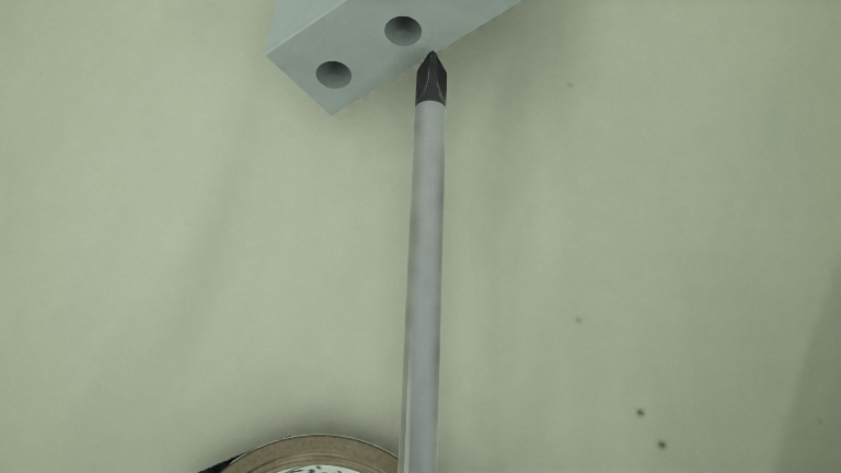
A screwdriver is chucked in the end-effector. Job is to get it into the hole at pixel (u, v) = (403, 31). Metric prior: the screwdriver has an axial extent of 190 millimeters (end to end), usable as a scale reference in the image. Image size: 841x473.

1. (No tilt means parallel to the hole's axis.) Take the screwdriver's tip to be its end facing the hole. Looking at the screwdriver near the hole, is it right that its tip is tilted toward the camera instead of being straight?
Yes
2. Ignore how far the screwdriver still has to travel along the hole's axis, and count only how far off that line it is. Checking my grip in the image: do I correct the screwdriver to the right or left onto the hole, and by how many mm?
Left, 4.9 mm
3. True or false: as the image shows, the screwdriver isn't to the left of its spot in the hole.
True
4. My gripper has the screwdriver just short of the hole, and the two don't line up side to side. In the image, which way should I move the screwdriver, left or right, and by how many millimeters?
Left, 4.9 mm
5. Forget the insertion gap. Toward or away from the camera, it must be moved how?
Toward the camera
